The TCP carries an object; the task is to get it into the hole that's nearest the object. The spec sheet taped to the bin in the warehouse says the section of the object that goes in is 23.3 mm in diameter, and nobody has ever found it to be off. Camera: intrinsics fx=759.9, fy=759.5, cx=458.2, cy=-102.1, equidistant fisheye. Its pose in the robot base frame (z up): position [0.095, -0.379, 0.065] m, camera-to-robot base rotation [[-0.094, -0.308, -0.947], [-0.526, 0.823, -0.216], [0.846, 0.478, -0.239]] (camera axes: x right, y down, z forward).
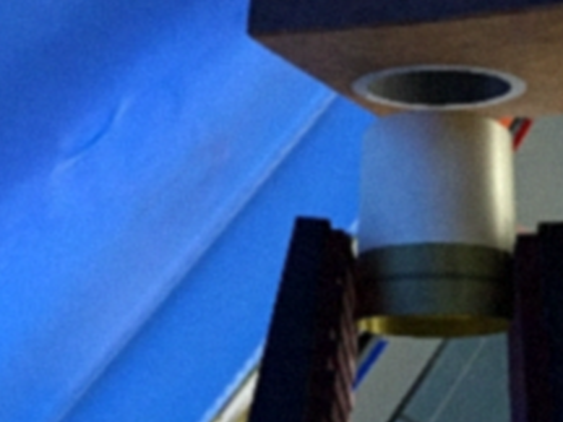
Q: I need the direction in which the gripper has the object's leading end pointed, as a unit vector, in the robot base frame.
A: [-0.39, -0.76, -0.53]
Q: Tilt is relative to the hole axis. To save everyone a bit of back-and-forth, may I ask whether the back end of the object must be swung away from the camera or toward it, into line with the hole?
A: Away
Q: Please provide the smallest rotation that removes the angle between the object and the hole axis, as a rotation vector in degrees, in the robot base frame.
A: [-1, -7, 10]
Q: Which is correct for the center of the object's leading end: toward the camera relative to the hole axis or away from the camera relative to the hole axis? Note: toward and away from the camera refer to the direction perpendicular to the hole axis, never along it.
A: Toward
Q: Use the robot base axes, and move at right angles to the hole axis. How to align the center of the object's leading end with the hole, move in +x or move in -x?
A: -x
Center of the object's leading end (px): [437, 138]
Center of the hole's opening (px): [439, 89]
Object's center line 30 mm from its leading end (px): [436, 327]
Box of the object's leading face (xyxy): [362, 107, 511, 164]
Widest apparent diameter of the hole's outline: 145 px
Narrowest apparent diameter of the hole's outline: 36 px
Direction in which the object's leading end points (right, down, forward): [-0.01, -0.75, 0.66]
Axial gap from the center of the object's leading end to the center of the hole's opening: 10 mm
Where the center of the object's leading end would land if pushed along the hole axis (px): [436, 80]
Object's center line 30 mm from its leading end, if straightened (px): [438, 329]
